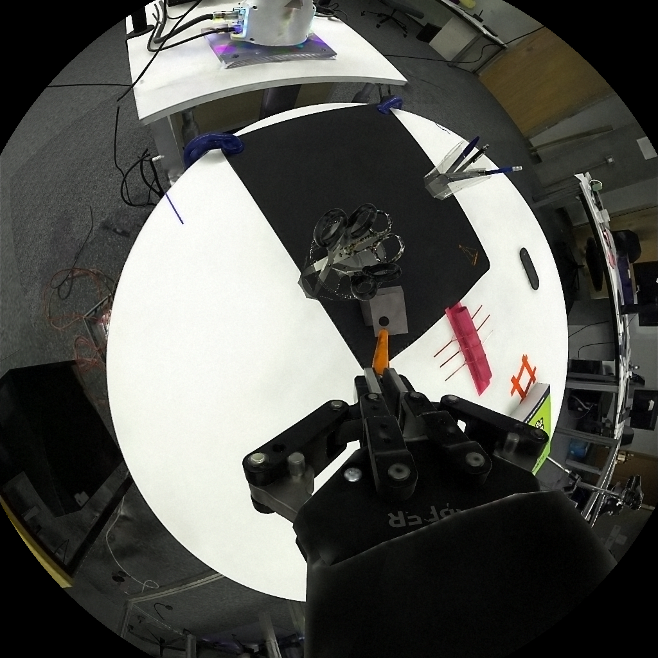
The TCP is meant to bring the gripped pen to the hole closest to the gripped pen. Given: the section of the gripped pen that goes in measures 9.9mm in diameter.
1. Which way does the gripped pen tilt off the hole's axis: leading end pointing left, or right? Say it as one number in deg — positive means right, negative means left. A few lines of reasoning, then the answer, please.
Leading end at [384, 328]
50 mm back along its center line: [382, 344]
If it were straight, that would be at [383, 344]
The difference has a component of 0.4 px left
At about 1.06 px/mm, that's 0.4 / 1.06 = 0.4 mm
Its rear end leans asin(0.4 / 50) = 0° that way
=> 0

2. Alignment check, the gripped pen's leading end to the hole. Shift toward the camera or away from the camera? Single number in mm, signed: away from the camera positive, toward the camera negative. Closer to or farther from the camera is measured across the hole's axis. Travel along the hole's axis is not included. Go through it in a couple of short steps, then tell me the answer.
Leading end at [384, 328], hole at [383, 321]
Gap along the axis ≈ 1.8 mm
Pushed straight in, it lands at [384, 328]
Its miss has a component of 6.8 px away from the camera
Scale that way ≈ 0.86 px/mm
Offset = 6.8 / 0.86 = 7.9 mm
=> -7.9

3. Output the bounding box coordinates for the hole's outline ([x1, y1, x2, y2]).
[378, 316, 389, 326]

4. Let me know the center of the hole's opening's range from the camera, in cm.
28.8 cm

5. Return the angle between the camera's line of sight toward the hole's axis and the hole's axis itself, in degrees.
16°

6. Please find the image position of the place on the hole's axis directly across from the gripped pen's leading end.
[383, 321]
